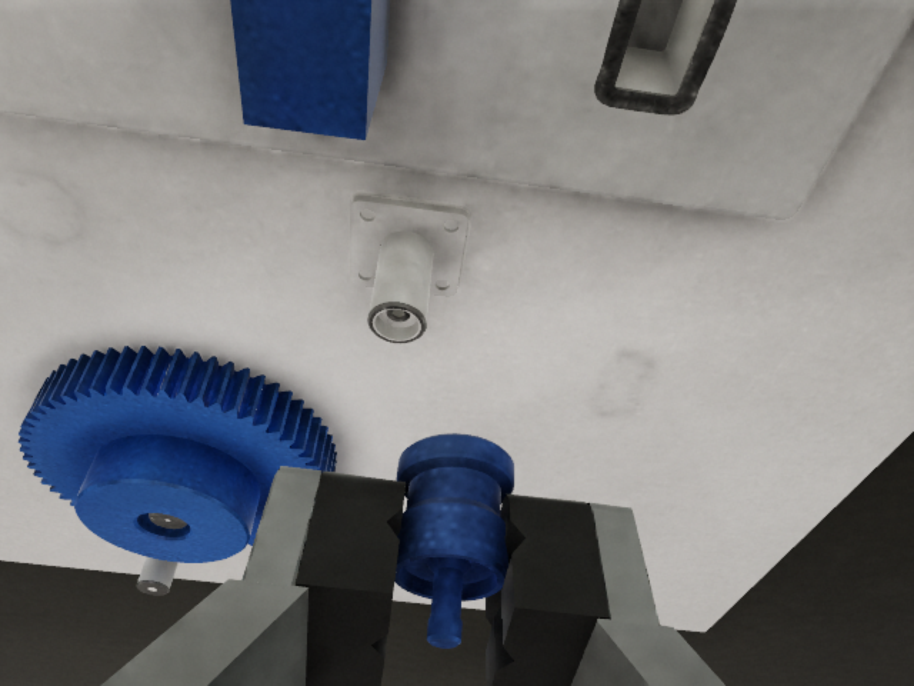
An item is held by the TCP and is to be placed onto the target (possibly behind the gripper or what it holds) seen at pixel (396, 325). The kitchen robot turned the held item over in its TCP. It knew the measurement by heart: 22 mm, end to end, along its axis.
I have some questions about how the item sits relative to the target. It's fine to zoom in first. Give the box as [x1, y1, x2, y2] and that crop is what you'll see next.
[170, 166, 690, 686]
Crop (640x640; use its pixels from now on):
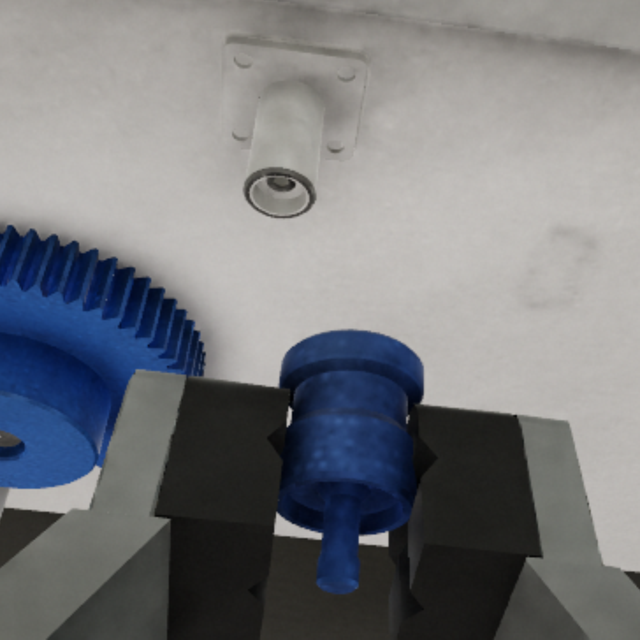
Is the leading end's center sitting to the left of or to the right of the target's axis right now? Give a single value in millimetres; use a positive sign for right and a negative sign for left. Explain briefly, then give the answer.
Leading end at (352, 366), target at (278, 196)
Gap along the axis ≈ 20.8 mm
Pushed straight on, it lands at (362, 212)
Its miss has a component of 84.6 px right
Scale that way ≈ 8.67 px/mm
Offset = 84.6 / 8.67 = 9.8 mm
Answer: 9.8
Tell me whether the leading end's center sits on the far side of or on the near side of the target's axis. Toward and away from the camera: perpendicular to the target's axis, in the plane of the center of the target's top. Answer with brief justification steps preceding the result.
Leading end at (352, 366), target at (278, 196)
Gap along the axis ≈ 20.8 mm
Pushed straight on, it lands at (362, 212)
Its miss has a component of 7.4 px to the far side
Scale that way ≈ 5.78 px/mm
Offset = 7.4 / 5.78 = 1.3 mm
Answer: far side
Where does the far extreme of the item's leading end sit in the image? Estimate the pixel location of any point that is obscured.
(346, 402)
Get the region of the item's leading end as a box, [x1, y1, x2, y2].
[281, 326, 423, 402]
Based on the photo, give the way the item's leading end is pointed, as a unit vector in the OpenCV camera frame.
[0.05, -0.75, 0.66]
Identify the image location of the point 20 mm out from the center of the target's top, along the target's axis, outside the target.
(257, 343)
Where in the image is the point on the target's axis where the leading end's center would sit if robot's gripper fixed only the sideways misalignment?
(256, 350)
